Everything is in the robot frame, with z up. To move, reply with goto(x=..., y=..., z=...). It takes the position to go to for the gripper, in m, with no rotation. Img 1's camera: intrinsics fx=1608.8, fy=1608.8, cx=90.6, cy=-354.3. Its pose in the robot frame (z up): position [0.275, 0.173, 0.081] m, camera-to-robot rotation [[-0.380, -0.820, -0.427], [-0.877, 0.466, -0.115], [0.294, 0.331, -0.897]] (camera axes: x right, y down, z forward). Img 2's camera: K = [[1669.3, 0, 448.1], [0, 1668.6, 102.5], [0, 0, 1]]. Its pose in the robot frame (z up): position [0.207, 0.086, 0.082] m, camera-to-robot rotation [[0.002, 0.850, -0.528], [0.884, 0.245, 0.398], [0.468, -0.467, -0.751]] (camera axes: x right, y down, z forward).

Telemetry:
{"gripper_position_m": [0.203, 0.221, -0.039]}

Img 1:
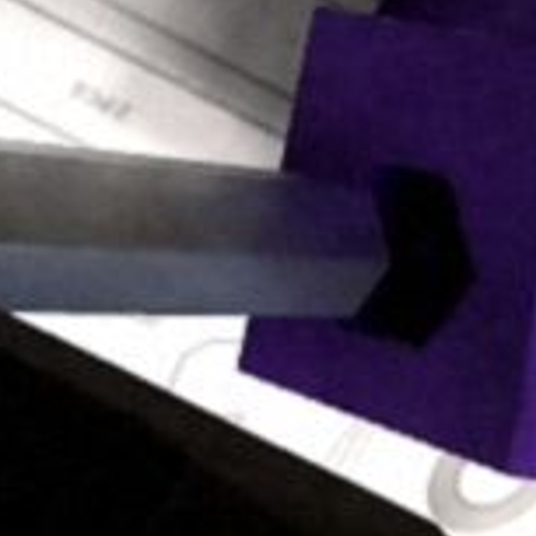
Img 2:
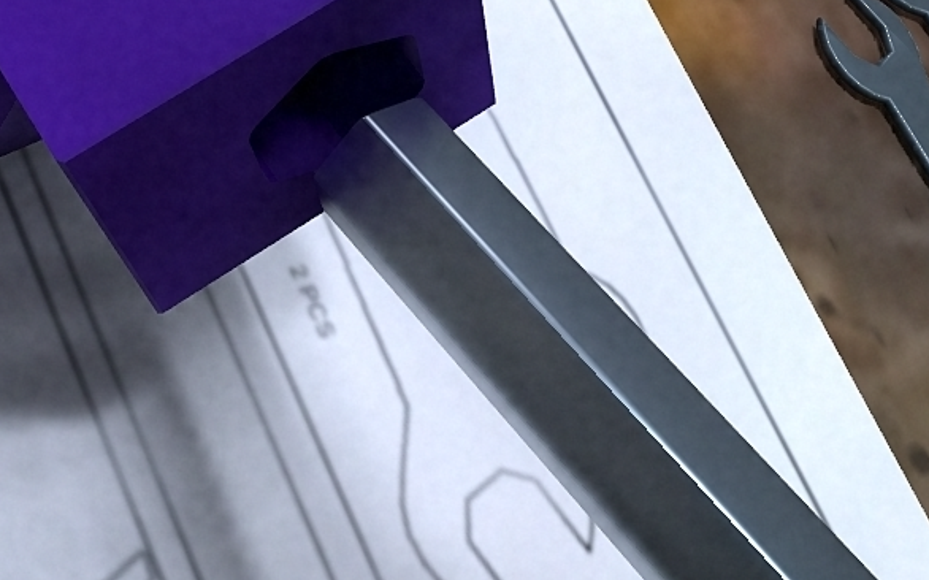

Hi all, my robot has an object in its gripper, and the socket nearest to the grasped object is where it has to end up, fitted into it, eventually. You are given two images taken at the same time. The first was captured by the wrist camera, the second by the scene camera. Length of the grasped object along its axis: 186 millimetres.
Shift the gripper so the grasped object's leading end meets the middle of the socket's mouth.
goto(x=0.201, y=0.215, z=-0.035)
